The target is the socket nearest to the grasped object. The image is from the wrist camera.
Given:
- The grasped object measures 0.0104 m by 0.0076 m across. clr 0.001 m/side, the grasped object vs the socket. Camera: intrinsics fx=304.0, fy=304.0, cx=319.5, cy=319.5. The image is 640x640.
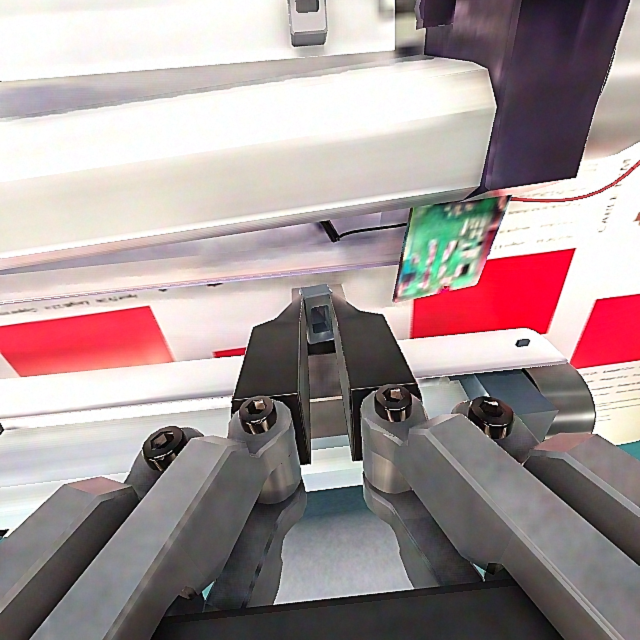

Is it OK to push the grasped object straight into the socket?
No. Turn the grasped object 9 degrees clockwise, as seen from its back end. Then push it straight in.
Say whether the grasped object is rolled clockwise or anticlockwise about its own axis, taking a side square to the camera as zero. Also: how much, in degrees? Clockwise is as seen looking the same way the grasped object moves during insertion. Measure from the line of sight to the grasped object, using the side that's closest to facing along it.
Anticlockwise, 11 degrees
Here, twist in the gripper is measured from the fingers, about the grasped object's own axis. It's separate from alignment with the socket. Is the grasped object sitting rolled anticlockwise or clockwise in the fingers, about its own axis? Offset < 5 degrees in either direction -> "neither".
Anticlockwise
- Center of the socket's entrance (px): (320, 345)
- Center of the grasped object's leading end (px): (320, 337)
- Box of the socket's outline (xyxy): [304, 337, 338, 355]
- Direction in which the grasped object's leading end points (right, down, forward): [0.09, 0.86, 0.51]
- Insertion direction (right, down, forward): [0.07, 0.85, 0.52]
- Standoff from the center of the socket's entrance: 4 mm
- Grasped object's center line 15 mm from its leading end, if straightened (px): (317, 302)
